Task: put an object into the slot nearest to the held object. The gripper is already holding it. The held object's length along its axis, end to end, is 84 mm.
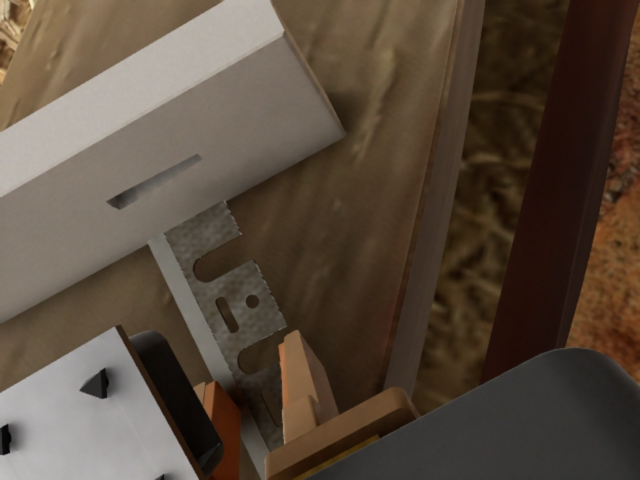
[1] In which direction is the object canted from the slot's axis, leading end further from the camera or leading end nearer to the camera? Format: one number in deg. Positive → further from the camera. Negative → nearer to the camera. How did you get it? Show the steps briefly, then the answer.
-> If it were straight, the object would be seen about 64° from end-on
It's seen about 76° from end-on
Its tail end leans 76 - 64 = 12° further from the camera, so its leading end points nearer to the camera
=> -12
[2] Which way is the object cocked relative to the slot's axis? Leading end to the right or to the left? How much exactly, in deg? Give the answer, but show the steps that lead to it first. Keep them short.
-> Leading end at (185, 221)
50 mm back along its center line: (266, 385)
If it were straight, that would be at (250, 389)
The difference has a component of 17.3 px to the right
At about 3.92 px/mm, that's 17.3 / 3.92 = 4.4 mm
Its tail end leans asin(4.4 / 50) = 5° that way, so its leading end points to the left
=> Left, 5 degrees
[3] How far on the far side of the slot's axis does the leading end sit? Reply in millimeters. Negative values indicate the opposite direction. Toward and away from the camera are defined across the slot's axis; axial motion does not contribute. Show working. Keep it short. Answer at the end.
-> Leading end at (185, 221), slot at (156, 181)
Gap along the axis ≈ 13.9 mm
Pushed straight in, it lands at (169, 179)
Its miss has a component of 2.7 px further from the camera
Scale that way ≈ 1.8 px/mm
Offset = 2.7 / 1.8 = 1.5 mm
=> 1.5
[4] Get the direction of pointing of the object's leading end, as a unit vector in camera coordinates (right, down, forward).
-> [-0.46, -0.88, 0.13]
